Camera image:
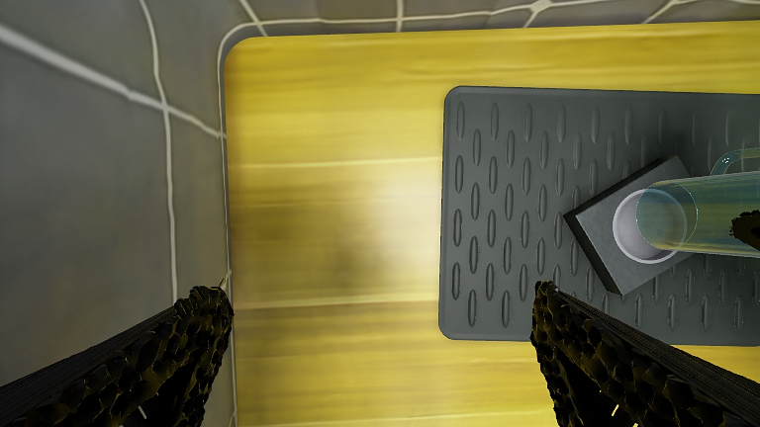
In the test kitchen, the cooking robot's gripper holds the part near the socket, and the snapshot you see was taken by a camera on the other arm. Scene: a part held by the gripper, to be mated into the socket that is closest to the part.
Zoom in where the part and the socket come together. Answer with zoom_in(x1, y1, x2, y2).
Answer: zoom_in(550, 120, 750, 320)
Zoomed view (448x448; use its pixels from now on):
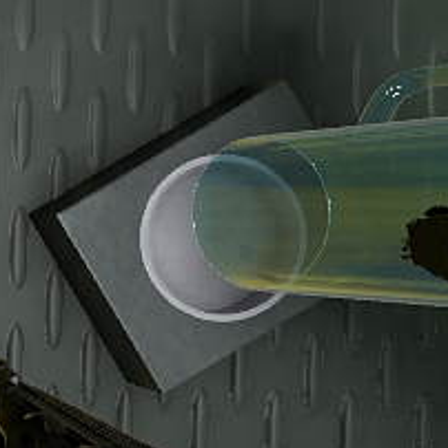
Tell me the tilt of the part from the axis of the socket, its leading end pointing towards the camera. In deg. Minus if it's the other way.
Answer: 6
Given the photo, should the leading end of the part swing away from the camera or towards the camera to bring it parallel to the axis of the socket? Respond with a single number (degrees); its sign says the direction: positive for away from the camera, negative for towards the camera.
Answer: 6
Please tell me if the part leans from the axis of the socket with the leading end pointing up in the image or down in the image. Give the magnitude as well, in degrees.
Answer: down, 1°
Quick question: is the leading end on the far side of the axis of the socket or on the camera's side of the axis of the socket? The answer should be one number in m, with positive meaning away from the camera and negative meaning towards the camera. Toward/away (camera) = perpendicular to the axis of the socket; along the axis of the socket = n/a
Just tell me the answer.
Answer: 0.0119
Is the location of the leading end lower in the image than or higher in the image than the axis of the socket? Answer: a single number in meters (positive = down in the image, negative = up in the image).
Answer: -0.0126
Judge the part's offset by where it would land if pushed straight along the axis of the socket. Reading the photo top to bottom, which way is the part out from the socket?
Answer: Toward the top
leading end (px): (261, 213)
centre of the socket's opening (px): (223, 237)
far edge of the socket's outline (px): (300, 240)
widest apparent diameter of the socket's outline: 154 px
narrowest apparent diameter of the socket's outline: 152 px
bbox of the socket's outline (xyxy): [146, 161, 300, 314]
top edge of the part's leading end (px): (262, 136)
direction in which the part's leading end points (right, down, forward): [-0.11, 0.01, 0.99]
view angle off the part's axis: 47°
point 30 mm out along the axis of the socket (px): (277, 240)
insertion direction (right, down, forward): [-0.01, 0.00, 1.00]
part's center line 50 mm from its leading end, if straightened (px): (365, 214)
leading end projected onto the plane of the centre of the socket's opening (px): (248, 213)
